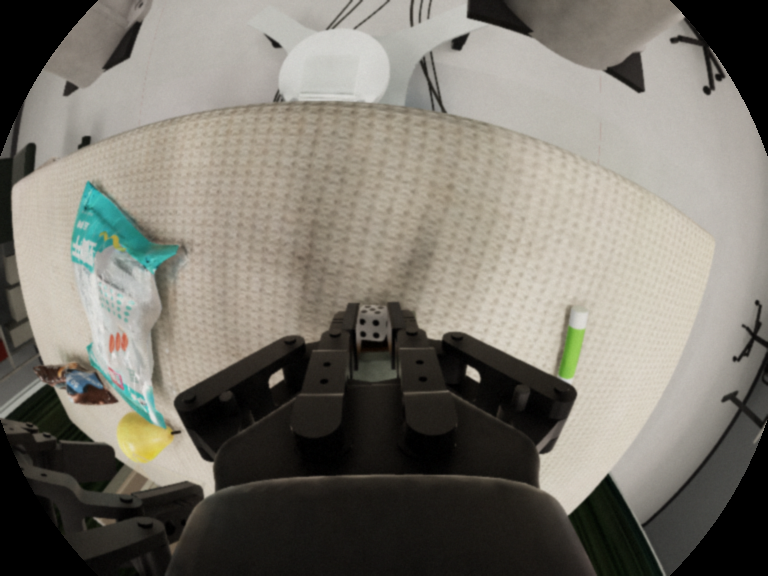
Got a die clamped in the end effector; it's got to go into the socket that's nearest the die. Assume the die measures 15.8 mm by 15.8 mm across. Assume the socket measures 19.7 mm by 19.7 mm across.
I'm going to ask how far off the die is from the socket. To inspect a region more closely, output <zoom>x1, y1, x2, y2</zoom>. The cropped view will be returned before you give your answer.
<zoom>320, 270, 420, 370</zoom>
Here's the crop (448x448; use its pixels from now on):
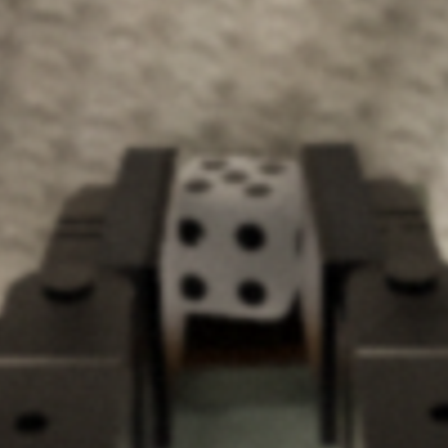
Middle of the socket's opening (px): [238, 322]
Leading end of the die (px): [238, 292]
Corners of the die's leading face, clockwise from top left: [197, 261], [310, 271], [285, 326], [162, 314]
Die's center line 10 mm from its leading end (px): [236, 220]
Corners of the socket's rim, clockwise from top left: [172, 291], [316, 284], [313, 358], [152, 364]
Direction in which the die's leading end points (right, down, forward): [0.01, 0.95, 0.30]
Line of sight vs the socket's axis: 62°
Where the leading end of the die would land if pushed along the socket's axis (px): [241, 320]

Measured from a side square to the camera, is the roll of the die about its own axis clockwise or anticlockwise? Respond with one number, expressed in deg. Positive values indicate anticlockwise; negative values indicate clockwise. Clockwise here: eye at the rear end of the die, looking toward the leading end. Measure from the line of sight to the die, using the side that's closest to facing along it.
-15

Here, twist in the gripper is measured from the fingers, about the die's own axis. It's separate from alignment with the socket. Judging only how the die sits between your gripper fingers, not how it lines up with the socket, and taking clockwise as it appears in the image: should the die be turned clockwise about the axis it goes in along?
No

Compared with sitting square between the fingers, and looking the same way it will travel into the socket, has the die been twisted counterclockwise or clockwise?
clockwise

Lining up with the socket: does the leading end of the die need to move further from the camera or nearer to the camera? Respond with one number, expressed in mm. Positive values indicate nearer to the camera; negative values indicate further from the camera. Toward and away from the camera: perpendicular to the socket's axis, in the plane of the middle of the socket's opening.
0

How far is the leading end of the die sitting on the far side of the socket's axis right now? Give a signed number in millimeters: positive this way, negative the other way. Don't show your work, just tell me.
0

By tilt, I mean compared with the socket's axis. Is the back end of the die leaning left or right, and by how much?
Right, 4°

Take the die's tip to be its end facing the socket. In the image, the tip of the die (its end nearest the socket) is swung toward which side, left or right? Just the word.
left

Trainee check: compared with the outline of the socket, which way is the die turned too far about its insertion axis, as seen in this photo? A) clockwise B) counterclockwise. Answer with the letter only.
A
